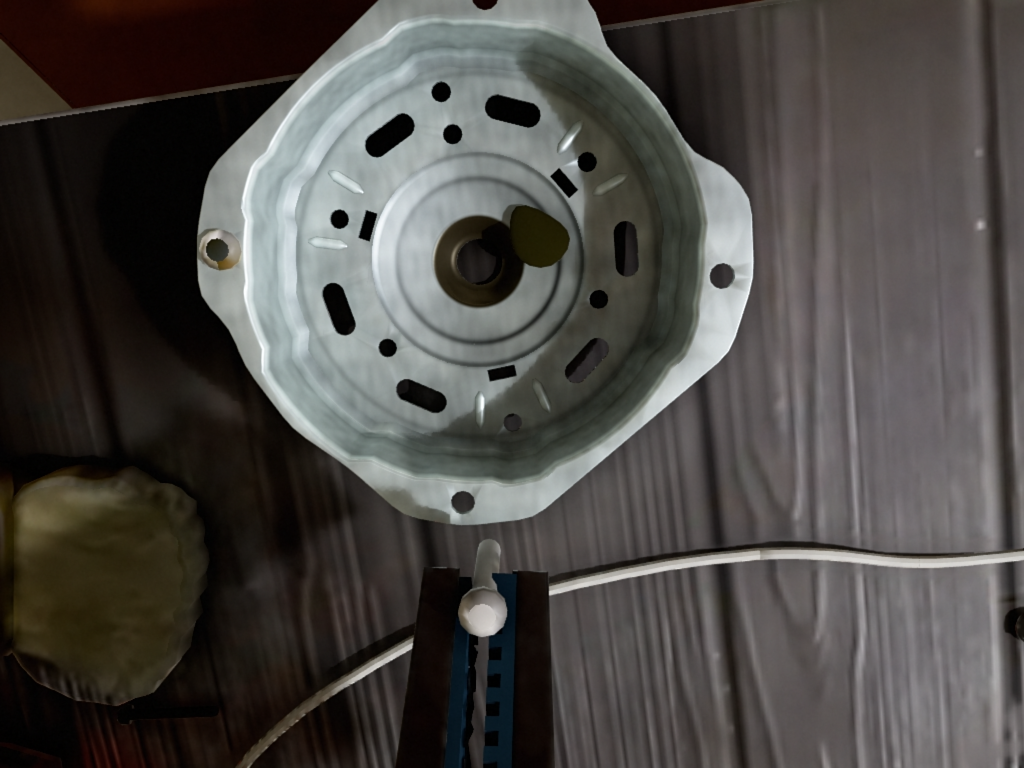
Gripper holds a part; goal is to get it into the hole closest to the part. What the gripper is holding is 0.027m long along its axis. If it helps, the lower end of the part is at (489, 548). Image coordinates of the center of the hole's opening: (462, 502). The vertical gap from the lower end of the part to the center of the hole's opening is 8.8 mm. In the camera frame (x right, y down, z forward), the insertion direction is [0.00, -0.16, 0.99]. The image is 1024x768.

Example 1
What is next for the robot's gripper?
Move the part 6.1 mm left and 5.1 mm towards the camera. Then push it straight in.

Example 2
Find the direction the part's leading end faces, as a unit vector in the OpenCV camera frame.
[0.01, -0.16, 0.99]

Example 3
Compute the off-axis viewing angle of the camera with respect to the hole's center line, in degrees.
19 deg

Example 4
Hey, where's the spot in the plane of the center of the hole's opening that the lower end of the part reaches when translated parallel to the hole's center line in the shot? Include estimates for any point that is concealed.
(490, 531)
